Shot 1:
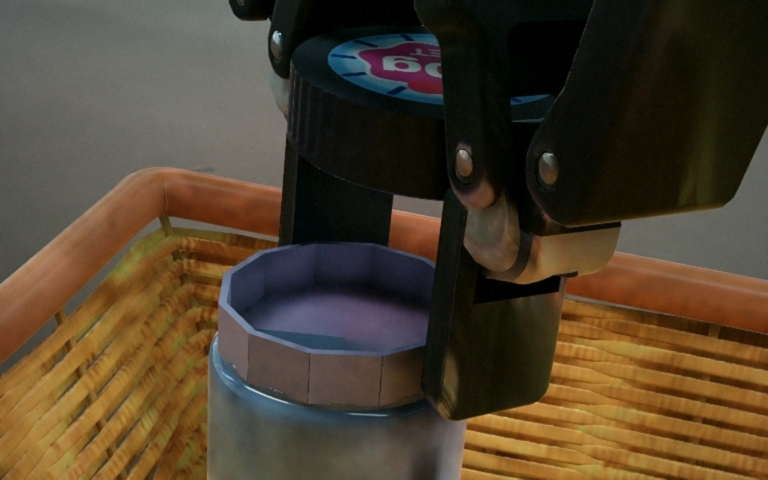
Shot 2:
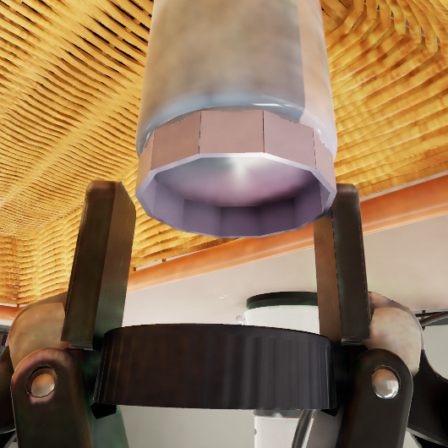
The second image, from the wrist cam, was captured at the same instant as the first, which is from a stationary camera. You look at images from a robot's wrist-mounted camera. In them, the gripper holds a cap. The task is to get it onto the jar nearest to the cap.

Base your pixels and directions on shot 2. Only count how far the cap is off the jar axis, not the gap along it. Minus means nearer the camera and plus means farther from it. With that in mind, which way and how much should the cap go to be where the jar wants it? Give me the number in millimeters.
-14.3 mm
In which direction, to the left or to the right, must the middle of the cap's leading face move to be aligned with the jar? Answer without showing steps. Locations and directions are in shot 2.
right
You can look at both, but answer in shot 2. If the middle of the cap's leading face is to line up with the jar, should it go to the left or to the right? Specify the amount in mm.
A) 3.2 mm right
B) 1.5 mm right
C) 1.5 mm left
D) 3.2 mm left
A
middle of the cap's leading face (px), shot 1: [436, 142]
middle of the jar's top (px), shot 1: [345, 292]
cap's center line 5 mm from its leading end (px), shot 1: [439, 115]
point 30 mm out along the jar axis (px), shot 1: [355, 134]
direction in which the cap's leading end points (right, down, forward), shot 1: [-0.09, 0.90, 0.43]
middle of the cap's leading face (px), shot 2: [220, 339]
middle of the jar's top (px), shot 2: [236, 205]
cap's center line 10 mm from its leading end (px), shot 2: [217, 386]
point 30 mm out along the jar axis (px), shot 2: [234, 340]
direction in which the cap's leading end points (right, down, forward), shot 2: [0.02, -0.91, 0.42]
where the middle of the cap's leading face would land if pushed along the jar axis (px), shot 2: [223, 227]
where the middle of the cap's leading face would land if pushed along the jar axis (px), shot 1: [422, 287]
